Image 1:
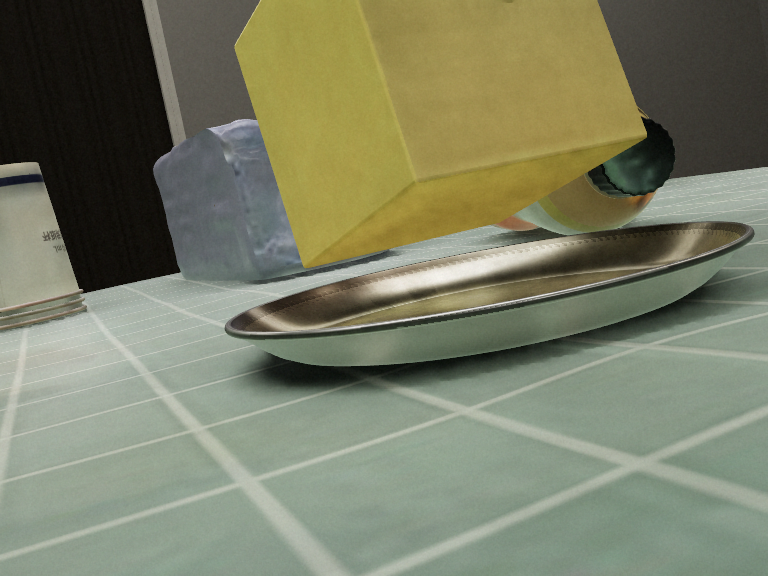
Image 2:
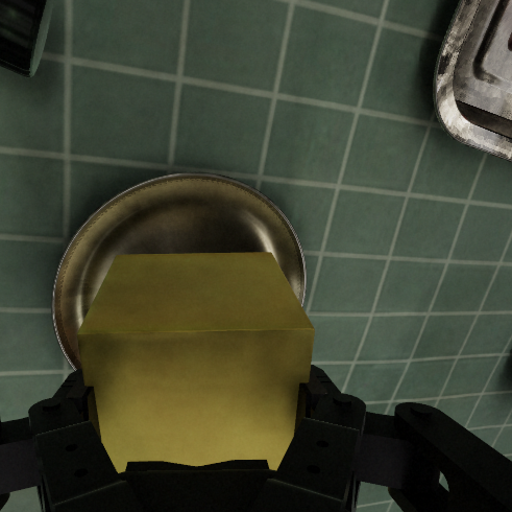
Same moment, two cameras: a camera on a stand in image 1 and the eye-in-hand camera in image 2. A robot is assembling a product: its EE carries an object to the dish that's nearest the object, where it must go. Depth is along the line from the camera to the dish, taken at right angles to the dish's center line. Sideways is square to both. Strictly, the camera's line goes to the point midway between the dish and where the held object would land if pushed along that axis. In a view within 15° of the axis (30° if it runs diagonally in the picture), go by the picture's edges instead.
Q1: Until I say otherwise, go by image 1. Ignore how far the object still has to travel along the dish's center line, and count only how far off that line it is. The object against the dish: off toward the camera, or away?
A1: away

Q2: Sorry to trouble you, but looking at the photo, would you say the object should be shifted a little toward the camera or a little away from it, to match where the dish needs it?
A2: toward

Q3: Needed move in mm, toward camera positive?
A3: 1.4 mm

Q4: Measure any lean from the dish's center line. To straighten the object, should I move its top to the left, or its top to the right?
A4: Top to the right

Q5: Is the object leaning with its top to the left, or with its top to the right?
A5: Top to the left

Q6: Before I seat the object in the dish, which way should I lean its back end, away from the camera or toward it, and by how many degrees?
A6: Toward the camera, by 12 degrees.

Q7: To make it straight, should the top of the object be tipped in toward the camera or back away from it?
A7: It should be tipped 12 degrees in toward the camera.
